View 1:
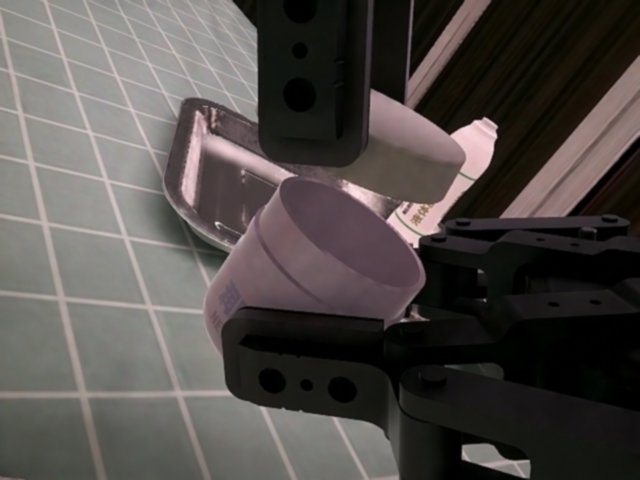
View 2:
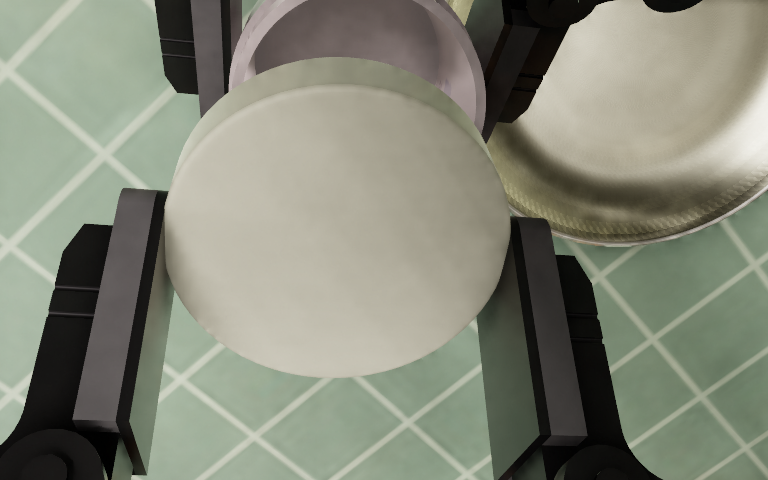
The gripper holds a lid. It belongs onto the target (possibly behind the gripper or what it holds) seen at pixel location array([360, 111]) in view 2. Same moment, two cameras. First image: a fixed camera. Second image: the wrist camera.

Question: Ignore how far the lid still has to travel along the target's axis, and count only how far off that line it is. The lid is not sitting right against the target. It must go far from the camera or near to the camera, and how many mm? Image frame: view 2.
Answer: Near to the camera, by 11.4 mm.

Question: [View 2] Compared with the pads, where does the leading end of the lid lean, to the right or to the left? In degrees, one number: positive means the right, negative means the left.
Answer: 0.2

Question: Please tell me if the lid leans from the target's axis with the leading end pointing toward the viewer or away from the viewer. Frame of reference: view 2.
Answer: toward

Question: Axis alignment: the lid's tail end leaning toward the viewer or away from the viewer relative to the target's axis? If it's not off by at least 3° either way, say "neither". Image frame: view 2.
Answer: away

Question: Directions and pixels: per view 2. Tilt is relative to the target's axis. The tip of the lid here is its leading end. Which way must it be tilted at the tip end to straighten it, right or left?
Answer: left
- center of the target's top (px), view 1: x=354, y=230
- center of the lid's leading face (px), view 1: x=351, y=148
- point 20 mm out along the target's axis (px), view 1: x=399, y=169
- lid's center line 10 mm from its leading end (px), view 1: x=369, y=113
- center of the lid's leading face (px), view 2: x=337, y=212
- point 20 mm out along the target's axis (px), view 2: x=369, y=146
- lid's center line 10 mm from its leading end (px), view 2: x=339, y=245
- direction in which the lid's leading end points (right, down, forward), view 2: [-0.08, -0.54, 0.84]
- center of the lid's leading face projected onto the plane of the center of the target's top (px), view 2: x=333, y=177
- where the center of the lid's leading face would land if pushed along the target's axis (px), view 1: x=318, y=197

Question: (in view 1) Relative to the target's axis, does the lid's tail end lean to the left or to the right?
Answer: left

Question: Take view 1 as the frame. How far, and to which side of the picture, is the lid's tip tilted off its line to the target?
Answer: 8.1° to the right

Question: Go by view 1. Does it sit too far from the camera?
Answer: Yes.

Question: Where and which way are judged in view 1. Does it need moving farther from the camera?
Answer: No.
